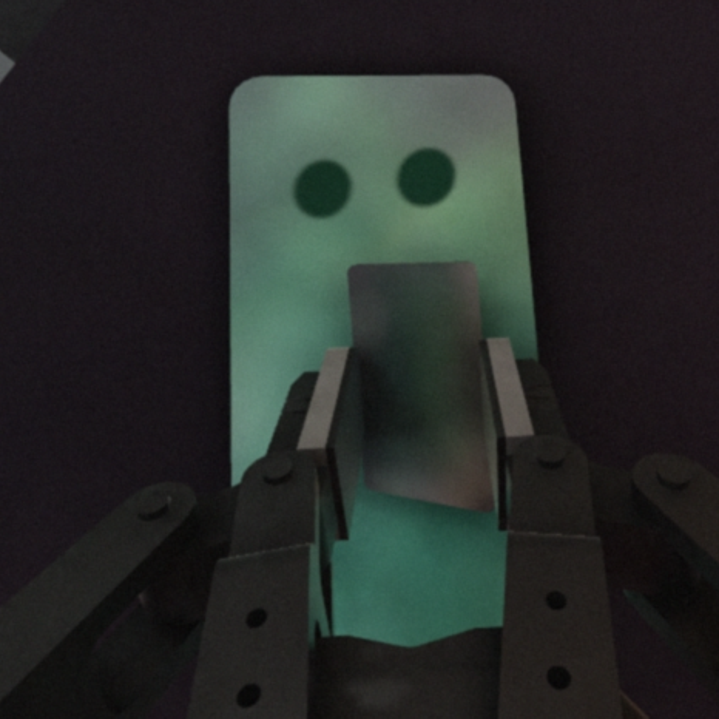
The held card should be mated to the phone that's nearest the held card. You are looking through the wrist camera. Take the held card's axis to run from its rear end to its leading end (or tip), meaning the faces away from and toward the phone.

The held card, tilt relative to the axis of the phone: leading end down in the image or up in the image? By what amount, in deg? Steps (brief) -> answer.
Leading end at [422, 384]
10 mm back along its center line: [421, 394]
If it were straight, that would be at [422, 383]
The difference has a component of 10.6 px down in the image
At about 4.57 px/mm, that's 10.6 / 4.57 = 2.3 mm
Its rear end leans asin(2.3 / 10) = 13° that way, so its leading end points up in the image
=> up, 13 degrees

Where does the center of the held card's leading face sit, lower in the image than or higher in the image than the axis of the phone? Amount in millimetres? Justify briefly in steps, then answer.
Leading end at [422, 384], phone at [386, 379]
Gap along the axis ≈ 15.7 mm
Pushed straight on, it lands at [423, 385]
Its miss has a component of 5.5 px down in the image
Scale that way ≈ 3.86 px/mm
Offset = 5.5 / 3.86 = 1.4 mm
=> lower, 1.4 mm

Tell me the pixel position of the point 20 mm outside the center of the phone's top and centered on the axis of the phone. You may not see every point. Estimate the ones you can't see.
[381, 378]

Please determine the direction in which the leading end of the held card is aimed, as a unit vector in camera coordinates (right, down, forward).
[0.01, -0.05, 1.00]

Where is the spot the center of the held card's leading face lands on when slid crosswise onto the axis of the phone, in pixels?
[382, 378]

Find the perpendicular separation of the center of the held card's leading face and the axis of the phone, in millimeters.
9.7 mm

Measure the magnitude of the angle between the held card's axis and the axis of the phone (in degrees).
14 degrees
